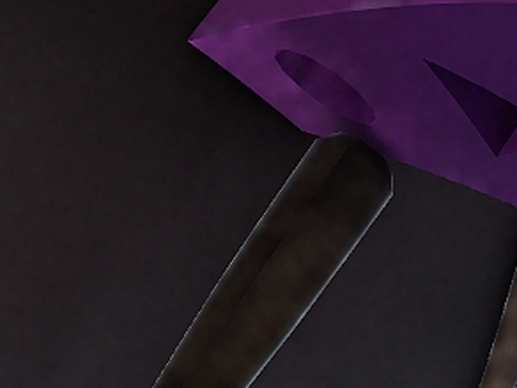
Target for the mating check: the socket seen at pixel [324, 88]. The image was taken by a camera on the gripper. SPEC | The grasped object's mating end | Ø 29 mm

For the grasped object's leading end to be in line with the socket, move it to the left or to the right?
Left
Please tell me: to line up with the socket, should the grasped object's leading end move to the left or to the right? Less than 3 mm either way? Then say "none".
Left
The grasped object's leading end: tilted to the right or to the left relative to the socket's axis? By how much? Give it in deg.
Left, 0.7°
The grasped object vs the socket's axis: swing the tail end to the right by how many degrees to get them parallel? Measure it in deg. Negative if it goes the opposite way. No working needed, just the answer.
-0.7
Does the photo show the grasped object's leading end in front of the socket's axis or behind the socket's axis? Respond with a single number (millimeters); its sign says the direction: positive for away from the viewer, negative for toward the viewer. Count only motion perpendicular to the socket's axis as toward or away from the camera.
+19.4
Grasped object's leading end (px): [364, 151]
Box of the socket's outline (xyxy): [275, 49, 375, 125]
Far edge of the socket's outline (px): [319, 102]
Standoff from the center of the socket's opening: 3.7 mm
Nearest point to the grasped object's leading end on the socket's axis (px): [317, 98]
